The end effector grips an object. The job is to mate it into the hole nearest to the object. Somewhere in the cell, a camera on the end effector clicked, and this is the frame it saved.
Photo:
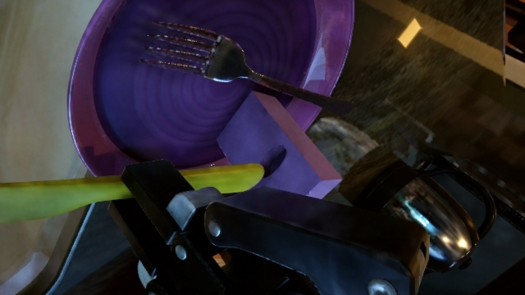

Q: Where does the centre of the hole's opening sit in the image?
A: (271, 161)

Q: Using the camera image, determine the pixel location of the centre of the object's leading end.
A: (259, 176)

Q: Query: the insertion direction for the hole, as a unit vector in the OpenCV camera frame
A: [0.63, 0.05, 0.77]

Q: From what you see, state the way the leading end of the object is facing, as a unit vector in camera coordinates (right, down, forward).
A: [0.68, 0.02, 0.73]

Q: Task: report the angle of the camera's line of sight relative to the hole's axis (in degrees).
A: 37.4°

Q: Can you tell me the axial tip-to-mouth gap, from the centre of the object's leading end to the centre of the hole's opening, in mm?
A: 9.7 mm

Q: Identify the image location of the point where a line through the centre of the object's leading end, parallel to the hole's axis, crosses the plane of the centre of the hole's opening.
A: (269, 176)

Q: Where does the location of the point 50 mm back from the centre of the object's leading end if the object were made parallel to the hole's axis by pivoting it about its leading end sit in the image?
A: (195, 179)

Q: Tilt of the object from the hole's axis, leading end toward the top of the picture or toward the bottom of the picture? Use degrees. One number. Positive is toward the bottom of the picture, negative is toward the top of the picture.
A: -1.1

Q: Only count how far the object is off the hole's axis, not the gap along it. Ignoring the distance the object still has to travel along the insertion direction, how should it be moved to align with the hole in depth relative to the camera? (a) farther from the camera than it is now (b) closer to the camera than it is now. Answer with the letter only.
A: b

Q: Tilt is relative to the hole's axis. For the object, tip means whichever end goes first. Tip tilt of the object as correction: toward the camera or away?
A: As correction, the tip should be tilted 4.2° away from the camera.

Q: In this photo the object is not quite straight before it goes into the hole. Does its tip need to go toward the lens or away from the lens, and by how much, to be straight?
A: Away from the lens, 4.2°
